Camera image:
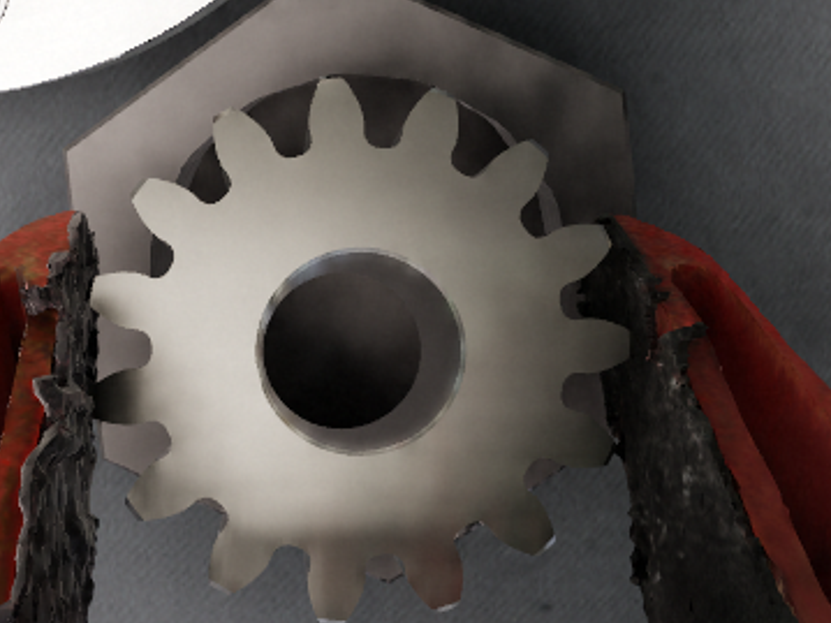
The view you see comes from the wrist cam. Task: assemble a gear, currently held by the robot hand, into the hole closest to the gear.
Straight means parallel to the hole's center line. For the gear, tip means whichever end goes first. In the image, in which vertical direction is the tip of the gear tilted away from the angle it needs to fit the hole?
Down
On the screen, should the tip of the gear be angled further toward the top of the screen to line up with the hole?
Yes
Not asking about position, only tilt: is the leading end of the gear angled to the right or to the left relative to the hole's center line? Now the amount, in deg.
4° left
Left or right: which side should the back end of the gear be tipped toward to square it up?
Left
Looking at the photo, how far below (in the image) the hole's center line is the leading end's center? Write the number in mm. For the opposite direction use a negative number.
4.5
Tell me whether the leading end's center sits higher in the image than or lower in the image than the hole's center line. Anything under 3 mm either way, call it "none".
lower
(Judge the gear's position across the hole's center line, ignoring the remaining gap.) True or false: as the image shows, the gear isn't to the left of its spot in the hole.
False
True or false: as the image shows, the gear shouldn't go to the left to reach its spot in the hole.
True
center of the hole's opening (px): [359, 286]
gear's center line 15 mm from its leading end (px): [352, 351]
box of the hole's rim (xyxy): [150, 73, 571, 483]
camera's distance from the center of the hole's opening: 12.3 cm
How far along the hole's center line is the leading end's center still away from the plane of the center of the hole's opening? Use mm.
Can't tell exactly when looking along the axis: roughly 6 to 19 mm. A side view would settle it.
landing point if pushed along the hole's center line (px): [344, 328]
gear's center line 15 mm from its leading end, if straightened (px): [337, 392]
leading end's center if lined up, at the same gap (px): [358, 305]
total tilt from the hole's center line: 14°
